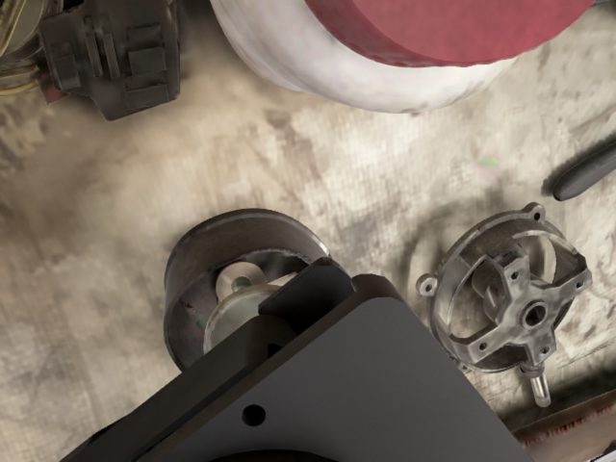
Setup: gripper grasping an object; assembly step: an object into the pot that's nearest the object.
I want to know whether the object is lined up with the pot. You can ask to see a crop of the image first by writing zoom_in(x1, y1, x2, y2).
zoom_in(80, 142, 400, 462)
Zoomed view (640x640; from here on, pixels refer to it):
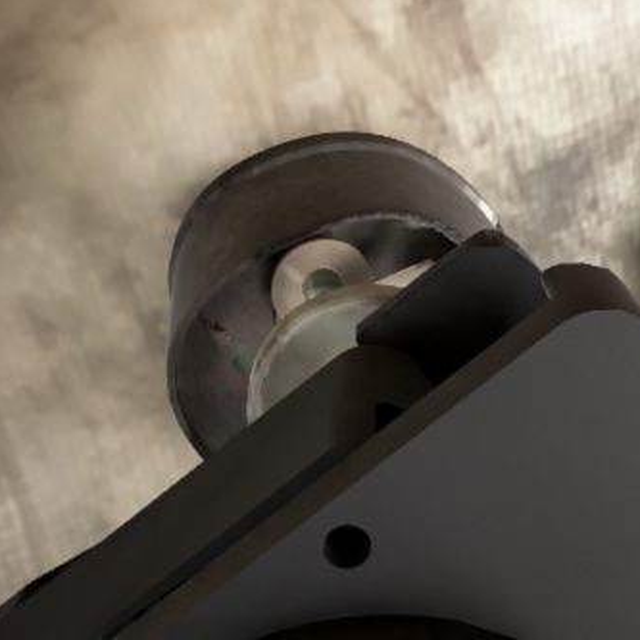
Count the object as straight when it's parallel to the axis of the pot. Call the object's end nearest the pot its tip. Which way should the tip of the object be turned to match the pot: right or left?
Left
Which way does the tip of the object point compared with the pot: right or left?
Right
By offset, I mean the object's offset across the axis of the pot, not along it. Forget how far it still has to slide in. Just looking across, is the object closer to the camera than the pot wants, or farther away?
closer
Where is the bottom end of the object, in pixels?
(368, 393)
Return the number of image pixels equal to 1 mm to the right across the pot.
4.9
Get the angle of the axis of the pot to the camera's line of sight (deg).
31.2
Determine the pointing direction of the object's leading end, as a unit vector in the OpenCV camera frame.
[-0.13, -0.32, 0.94]
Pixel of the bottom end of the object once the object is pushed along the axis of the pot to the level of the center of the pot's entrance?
(347, 343)
